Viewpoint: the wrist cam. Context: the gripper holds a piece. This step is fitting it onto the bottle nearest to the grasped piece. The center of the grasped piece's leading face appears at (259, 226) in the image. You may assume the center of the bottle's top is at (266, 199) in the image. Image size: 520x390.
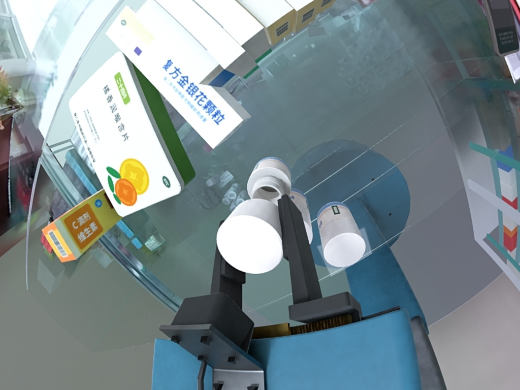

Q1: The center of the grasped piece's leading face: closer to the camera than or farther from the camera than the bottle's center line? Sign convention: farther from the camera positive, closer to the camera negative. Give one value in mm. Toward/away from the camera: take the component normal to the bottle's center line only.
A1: 2.9
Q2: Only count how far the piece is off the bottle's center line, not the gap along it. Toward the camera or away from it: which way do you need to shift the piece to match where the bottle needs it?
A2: Toward
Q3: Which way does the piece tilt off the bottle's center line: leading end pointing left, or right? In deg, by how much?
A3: right, 8 deg
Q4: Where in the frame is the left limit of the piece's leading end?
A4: (231, 217)
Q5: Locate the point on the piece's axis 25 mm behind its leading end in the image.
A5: (249, 246)
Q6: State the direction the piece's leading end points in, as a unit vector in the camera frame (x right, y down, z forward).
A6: [0.24, -0.34, 0.91]
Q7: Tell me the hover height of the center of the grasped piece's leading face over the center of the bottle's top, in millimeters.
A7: 37.6 mm
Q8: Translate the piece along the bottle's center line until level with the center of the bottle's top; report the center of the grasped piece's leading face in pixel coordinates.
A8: (265, 202)
